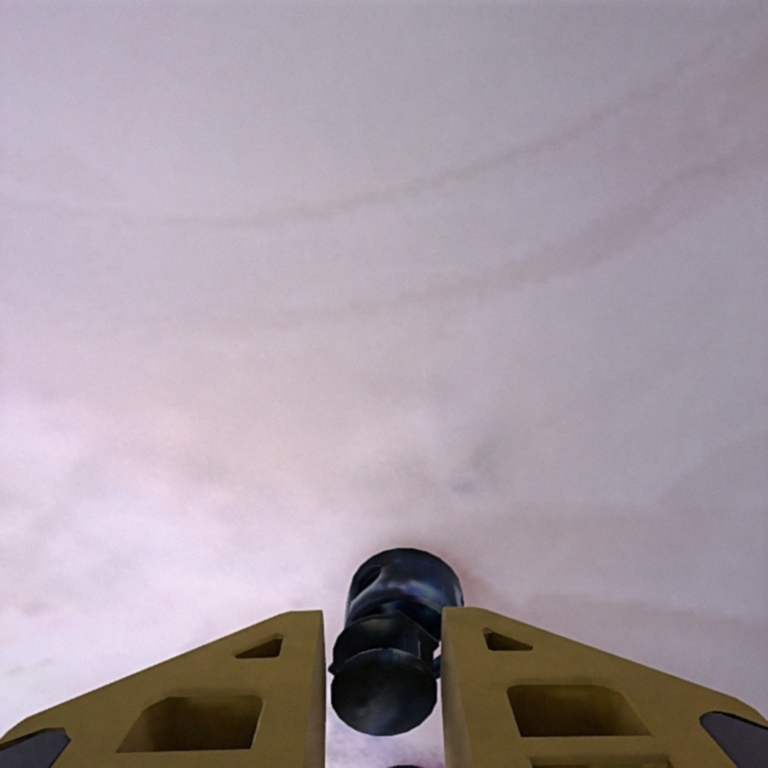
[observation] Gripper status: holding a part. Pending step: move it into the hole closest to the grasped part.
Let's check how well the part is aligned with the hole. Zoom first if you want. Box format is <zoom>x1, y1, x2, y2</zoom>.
<zoom>230, 488, 510, 768</zoom>
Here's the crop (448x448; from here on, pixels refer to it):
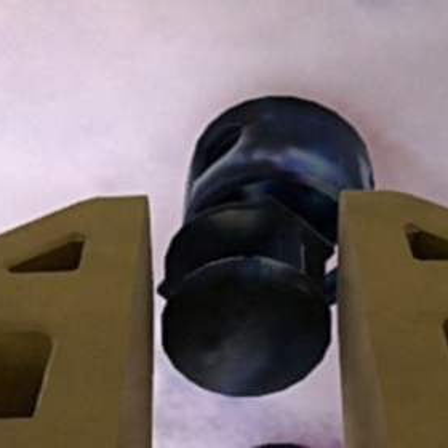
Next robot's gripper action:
Swing the part's tail end 4° left, pivoting on its leading end. Shift the part 3 mm right. Then push it straight in.
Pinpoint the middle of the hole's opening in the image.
(277, 247)
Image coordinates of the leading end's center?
(245, 264)
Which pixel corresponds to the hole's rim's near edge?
(282, 183)
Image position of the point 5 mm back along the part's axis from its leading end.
(246, 310)
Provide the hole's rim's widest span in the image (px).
160 px
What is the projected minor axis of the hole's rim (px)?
124 px
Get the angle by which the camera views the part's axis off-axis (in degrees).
43°
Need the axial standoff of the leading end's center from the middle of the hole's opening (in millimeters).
2 mm
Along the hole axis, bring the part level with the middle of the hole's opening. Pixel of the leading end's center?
(246, 246)
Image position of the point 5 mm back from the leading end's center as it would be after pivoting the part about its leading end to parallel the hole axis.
(241, 311)
